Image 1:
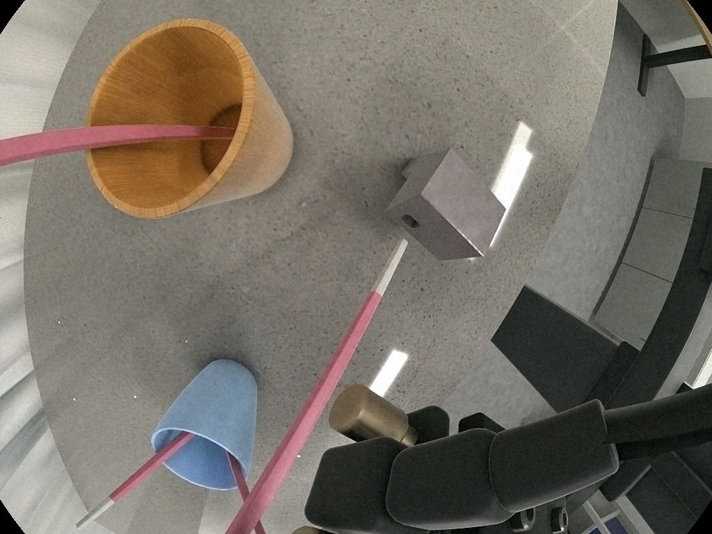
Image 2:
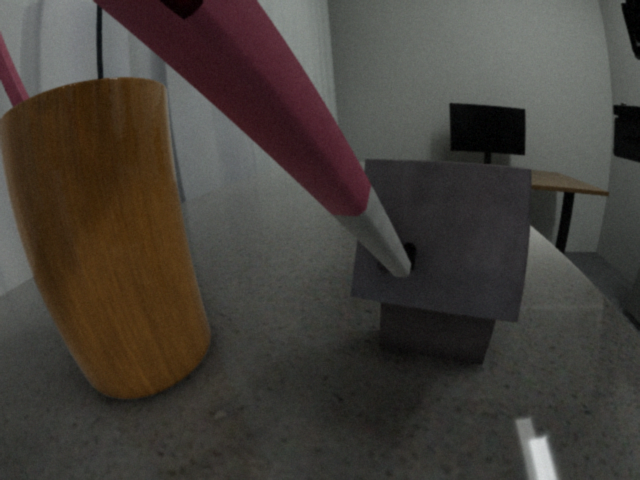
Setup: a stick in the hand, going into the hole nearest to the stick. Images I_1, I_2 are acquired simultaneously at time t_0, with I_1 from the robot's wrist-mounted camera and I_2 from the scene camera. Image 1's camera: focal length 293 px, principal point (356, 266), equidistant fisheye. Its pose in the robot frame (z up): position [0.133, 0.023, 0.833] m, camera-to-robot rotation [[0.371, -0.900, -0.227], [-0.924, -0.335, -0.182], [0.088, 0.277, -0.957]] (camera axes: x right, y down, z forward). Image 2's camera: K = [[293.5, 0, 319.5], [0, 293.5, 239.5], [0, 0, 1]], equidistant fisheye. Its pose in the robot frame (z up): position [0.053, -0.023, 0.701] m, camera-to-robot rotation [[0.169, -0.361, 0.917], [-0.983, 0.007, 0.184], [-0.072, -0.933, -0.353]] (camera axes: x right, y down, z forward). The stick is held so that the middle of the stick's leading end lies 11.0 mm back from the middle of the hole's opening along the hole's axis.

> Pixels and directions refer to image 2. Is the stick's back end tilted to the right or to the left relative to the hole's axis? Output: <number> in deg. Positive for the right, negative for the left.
+1
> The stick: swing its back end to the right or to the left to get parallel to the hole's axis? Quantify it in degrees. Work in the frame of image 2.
1 degree left
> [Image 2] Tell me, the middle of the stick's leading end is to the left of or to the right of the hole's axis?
Right
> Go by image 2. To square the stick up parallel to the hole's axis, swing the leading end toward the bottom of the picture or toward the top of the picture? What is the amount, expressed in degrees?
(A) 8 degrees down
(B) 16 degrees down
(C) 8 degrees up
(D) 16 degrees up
D
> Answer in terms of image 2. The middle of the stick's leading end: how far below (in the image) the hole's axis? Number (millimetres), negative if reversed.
+2.7
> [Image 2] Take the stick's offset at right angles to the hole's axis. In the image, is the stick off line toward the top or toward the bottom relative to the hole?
Toward the bottom
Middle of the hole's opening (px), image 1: (410, 221)
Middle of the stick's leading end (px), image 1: (404, 240)
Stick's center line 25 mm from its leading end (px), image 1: (387, 272)
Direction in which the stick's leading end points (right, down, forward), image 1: [0.45, -0.75, 0.48]
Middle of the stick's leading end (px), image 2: (402, 268)
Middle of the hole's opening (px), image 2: (396, 257)
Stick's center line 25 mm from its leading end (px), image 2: (377, 235)
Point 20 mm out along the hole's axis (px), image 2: (377, 258)
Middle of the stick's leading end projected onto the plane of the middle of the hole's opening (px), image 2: (409, 267)
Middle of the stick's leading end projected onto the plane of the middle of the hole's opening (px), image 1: (413, 226)
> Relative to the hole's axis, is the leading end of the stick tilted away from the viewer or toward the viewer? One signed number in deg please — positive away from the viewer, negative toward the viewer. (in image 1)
+16
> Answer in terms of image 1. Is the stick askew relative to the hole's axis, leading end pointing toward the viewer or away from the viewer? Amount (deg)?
16 degrees away
